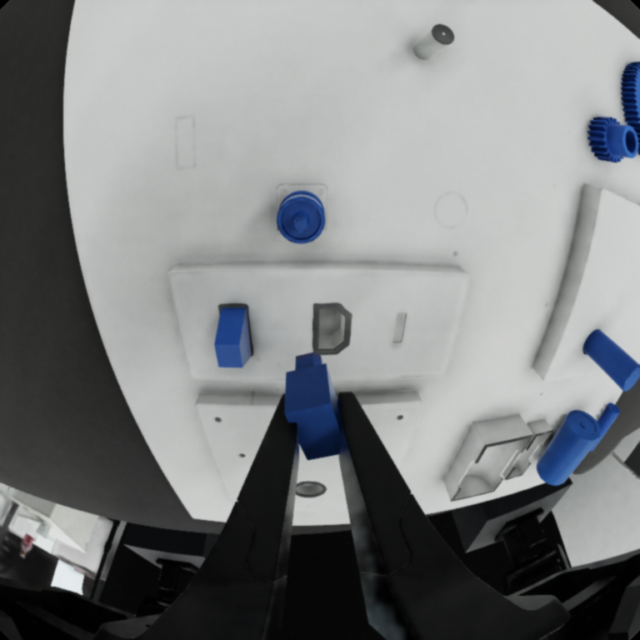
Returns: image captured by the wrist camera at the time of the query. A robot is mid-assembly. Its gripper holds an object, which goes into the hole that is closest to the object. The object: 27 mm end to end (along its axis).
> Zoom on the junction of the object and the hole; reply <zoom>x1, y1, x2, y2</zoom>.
<zoom>240, 290, 420, 470</zoom>
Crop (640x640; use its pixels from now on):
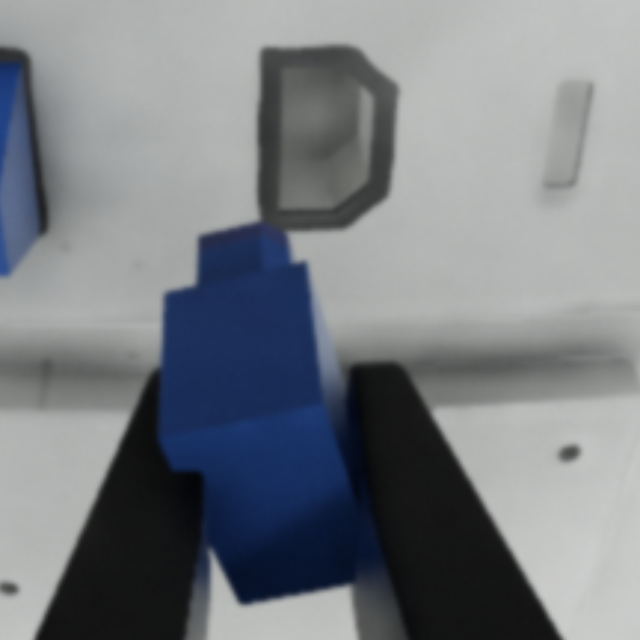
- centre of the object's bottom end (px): (263, 295)
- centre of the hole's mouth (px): (326, 143)
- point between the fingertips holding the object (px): (259, 394)
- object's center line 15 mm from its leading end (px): (270, 407)
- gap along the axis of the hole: 21.9 mm
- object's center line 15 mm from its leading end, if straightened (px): (268, 407)
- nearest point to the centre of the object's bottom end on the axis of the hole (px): (344, 263)
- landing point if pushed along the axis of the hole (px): (257, 171)

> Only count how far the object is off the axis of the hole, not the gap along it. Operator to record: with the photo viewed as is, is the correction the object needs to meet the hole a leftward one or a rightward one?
Rightward

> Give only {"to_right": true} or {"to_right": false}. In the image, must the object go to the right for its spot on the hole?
{"to_right": true}

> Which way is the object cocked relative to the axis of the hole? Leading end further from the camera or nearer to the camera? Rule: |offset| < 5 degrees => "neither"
neither

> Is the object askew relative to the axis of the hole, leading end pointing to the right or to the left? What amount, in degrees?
left, 1 degree

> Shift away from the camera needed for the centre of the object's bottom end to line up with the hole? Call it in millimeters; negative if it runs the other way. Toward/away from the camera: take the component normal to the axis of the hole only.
-2.8

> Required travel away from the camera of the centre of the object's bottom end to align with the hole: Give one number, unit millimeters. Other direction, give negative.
-2.8
